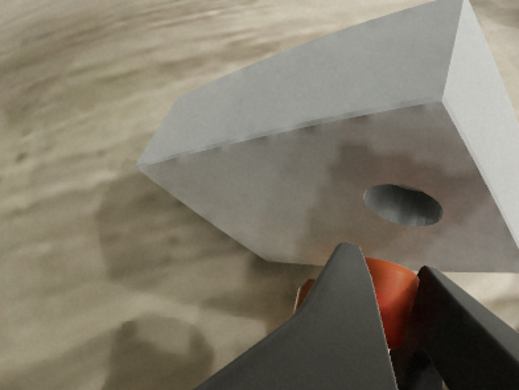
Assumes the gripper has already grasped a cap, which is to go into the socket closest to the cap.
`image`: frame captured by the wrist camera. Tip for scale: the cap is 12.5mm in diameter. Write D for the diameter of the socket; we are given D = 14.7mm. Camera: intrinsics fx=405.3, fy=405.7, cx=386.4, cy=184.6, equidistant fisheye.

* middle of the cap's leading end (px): (385, 268)
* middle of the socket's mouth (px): (402, 206)
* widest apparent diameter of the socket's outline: 82 px
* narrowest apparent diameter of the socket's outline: 38 px
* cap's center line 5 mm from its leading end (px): (378, 295)
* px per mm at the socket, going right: 5.5
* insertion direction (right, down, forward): [0.24, -0.83, 0.50]
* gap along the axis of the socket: 11.2 mm
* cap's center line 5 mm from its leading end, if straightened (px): (378, 294)
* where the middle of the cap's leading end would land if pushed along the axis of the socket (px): (400, 212)
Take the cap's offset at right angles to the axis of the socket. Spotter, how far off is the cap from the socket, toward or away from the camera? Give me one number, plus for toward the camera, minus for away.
-2.6 mm
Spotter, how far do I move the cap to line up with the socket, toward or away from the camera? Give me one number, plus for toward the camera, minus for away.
+2.6 mm
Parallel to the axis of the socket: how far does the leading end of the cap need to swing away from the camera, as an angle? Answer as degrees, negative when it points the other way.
5
